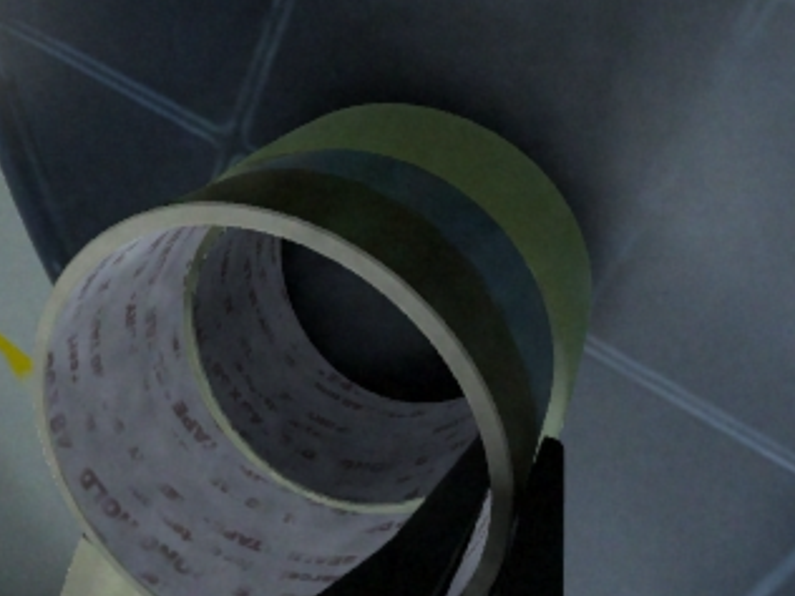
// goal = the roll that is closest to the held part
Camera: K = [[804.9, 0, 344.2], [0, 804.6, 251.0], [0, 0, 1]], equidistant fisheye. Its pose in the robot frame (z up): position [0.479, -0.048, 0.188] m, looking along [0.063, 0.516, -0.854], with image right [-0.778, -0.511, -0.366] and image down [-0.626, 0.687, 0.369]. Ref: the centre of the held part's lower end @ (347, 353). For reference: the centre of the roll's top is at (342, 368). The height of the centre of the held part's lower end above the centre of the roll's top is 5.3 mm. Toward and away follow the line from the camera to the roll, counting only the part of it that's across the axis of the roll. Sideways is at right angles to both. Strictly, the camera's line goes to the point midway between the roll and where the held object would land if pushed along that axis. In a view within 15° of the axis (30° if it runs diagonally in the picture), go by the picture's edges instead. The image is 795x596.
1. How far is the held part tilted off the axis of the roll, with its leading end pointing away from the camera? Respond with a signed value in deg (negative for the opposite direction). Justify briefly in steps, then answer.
If it were straight, the held part would be seen about 37° from end-on
It's seen about 31° from end-on
Its tail end leans 37 - 31 = 6° toward the camera, so its leading end points away from the camera
=> 6
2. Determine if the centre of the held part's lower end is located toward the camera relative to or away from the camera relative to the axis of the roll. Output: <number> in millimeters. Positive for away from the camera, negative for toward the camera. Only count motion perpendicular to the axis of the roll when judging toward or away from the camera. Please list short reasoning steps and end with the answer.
Leading end at (347, 353), roll at (342, 368)
Gap along the axis ≈ 5.3 mm
Pushed straight on, it lands at (356, 341)
Its miss has a component of 30.0 px toward the camera
Scale that way ≈ 3.72 px/mm
Offset = 30.0 / 3.72 = 8.1 mm
=> -8.1
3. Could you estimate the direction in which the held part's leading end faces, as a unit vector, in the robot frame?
[-0.04, 0.10, -0.99]
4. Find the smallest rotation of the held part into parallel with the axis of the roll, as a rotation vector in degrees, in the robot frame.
[-6, -3, 0]
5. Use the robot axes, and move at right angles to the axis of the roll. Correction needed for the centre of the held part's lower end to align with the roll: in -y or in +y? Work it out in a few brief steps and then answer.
Move right ≈ 1.0 mm, along [-1.00, -0.04, 0.00]
Move away from the camera ≈ 8.1 mm, along [-0.04, 1.00, 0.00]
y: 1.0 × -0.04 + 8.1 × 1.0 = 8.1 mm
=> +y
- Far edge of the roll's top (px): (250, 486)
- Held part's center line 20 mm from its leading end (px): (310, 393)
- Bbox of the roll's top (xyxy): [156, 152, 568, 537]
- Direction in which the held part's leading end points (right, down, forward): [0.35, -0.27, 0.90]
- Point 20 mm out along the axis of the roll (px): (305, 417)
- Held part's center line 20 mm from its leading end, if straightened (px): (308, 403)
